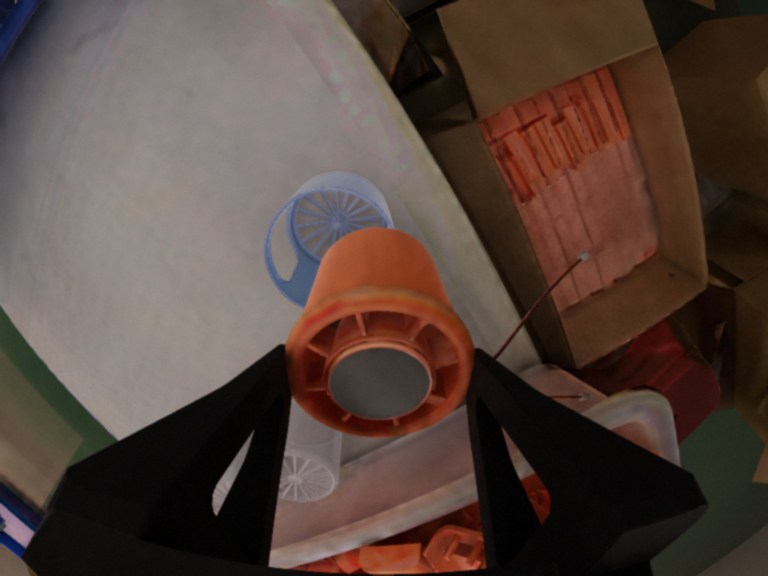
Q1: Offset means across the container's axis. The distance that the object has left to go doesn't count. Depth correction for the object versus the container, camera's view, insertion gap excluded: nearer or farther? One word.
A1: nearer
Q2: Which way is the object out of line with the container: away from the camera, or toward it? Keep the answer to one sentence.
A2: It is out of line away from the camera.
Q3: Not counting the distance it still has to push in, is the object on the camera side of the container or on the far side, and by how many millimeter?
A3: On the far side, 9 mm.
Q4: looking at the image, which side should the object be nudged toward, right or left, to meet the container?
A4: left
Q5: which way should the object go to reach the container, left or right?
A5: left
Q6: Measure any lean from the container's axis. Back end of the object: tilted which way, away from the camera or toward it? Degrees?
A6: Away from the camera, 6°
